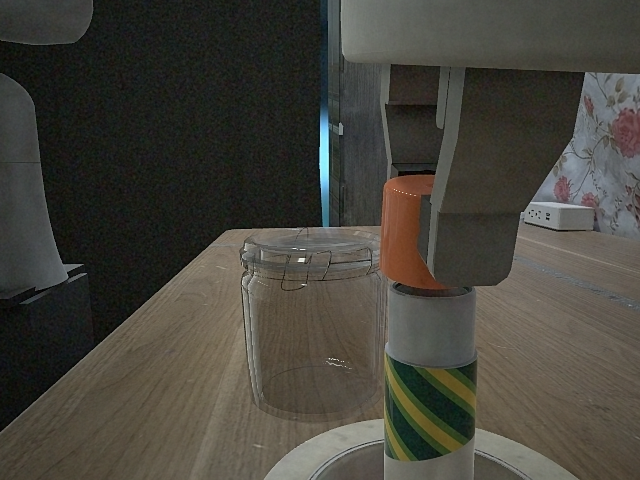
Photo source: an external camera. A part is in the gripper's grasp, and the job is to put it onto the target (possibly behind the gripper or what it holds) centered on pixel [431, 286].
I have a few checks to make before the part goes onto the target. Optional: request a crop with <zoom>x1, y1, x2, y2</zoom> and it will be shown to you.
<zoom>340, 170, 520, 350</zoom>
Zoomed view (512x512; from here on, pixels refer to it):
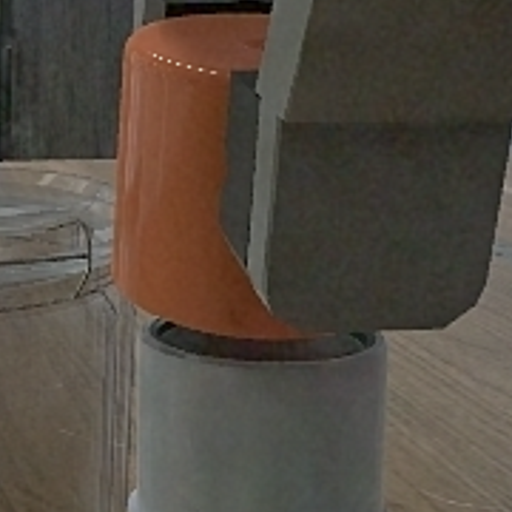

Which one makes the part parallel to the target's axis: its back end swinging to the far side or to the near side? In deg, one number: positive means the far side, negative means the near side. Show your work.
If it were straight, the part would be seen about 78° from end-on
It's seen about 66° from end-on
Its back end leans 78 - 66 = 12° to the near side, so its lower end points to the far side
Final answer: +12

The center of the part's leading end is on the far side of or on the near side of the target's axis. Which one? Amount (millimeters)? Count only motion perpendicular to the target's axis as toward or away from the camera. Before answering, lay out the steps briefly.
Lower end at [244, 279], target at [260, 331]
Gap along the axis ≈ 5.2 mm
Pushed straight on, it lands at [243, 331]
Its miss has a component of 0.1 px to the far side
Scale that way ≈ 2.47 px/mm
Offset = 0.1 / 2.47 = 0.0 mm
Final answer: 0.0 mm

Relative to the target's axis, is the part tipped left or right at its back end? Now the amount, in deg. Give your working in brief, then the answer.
Lower end at [244, 279]
10 mm back along its center line: [253, 186]
If it were straight, that would be at [246, 180]
The difference has a component of 7.3 px right
At about 10.46 px/mm, that's 7.3 / 10.46 = 0.7 mm
Its back end leans asin(0.7 / 10) = 4° that way, so its lower end points left
Final answer: Right, 4°

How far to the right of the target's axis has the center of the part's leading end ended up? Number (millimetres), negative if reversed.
-1.7

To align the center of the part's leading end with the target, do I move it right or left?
Right

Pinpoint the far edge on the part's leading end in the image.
[248, 231]

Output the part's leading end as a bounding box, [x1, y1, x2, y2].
[110, 230, 383, 340]

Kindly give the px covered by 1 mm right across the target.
10.3

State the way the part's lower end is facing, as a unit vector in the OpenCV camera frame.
[-0.01, 0.93, 0.35]
